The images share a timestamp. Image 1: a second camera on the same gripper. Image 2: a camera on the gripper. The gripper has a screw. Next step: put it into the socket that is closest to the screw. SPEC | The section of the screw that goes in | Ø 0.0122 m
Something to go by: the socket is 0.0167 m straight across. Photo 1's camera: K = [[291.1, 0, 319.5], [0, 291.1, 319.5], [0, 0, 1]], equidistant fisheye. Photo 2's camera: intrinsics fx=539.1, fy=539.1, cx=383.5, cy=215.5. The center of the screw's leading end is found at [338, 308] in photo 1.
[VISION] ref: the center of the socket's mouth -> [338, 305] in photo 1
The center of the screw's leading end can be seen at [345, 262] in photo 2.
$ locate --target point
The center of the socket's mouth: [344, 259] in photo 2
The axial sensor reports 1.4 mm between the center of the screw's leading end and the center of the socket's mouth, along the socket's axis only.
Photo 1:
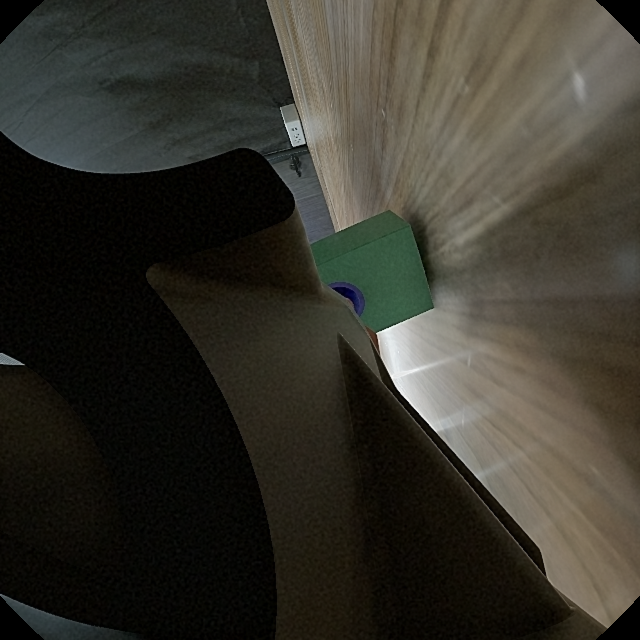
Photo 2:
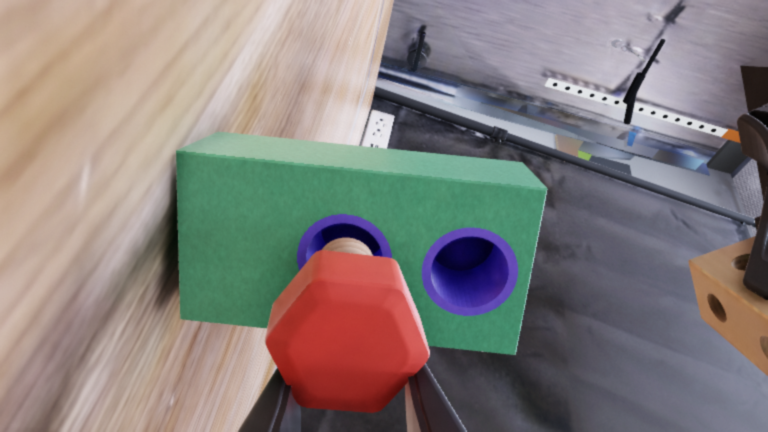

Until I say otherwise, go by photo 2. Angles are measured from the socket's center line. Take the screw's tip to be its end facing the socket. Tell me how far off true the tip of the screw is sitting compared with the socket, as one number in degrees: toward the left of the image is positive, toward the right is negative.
7.5°
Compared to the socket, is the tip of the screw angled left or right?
Left.
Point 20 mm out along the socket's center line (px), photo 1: [346, 335]
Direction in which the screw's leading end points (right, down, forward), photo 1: [0.05, -0.58, 0.81]
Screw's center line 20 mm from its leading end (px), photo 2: [347, 307]
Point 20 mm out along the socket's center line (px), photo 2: [331, 301]
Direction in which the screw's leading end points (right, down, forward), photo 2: [-0.08, -0.33, 0.94]
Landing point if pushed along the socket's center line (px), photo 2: [346, 259]
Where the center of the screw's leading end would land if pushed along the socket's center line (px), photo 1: [338, 306]
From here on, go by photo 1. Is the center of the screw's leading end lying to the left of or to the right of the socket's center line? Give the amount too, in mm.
0 mm
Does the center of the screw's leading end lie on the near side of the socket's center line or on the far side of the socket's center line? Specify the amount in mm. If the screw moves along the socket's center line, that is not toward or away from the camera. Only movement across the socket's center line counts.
0 mm
